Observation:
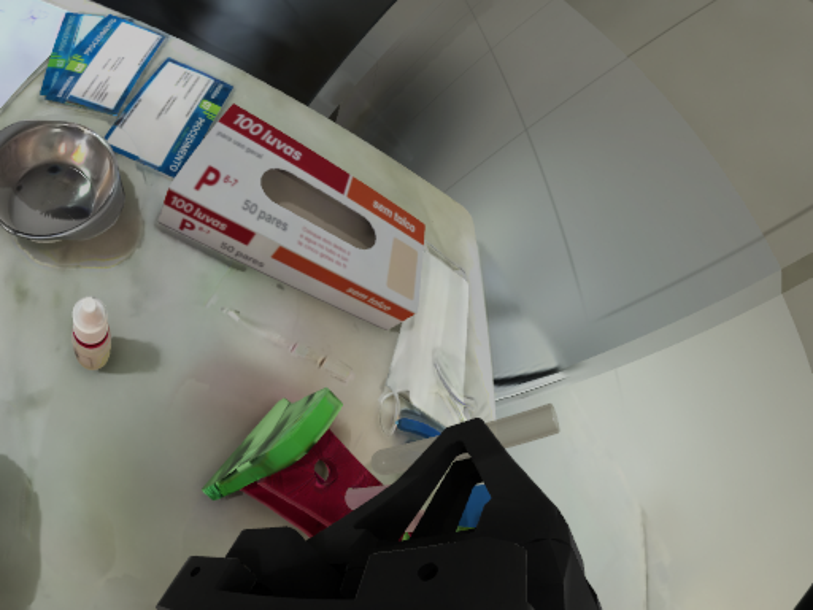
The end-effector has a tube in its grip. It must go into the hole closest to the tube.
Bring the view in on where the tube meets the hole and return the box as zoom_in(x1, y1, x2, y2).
zoom_in(300, 380, 460, 540)
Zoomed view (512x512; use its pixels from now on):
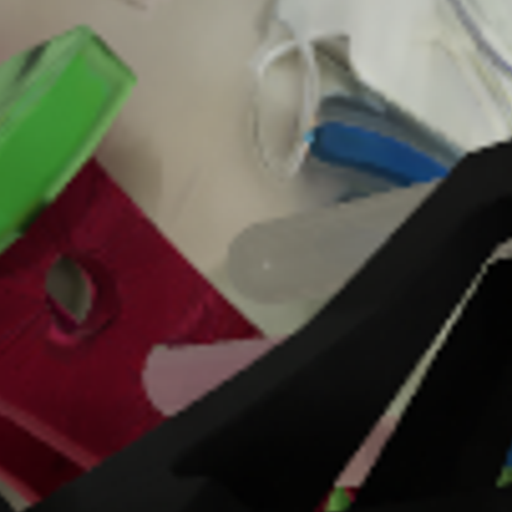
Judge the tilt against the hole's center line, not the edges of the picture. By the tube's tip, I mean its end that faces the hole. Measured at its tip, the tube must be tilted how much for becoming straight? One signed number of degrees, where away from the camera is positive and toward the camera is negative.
+19.2°
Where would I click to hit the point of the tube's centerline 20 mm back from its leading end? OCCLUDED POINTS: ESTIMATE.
(366, 242)
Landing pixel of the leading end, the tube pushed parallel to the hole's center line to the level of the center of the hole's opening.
(111, 288)
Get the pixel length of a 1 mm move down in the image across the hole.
6.6
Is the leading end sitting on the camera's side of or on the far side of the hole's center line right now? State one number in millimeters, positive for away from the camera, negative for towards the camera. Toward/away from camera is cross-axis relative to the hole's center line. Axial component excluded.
5
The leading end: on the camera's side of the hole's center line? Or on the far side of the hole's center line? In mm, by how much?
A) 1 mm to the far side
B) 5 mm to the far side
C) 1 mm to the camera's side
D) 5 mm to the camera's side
B
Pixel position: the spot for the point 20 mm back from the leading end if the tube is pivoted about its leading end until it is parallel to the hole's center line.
(333, 253)
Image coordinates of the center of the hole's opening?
(84, 291)
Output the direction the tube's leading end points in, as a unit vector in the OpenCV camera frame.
[-0.85, 0.36, 0.39]
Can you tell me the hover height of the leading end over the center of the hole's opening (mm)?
31 mm
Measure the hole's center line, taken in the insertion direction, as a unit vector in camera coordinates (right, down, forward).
[-0.65, 0.40, 0.65]
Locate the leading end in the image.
(234, 270)
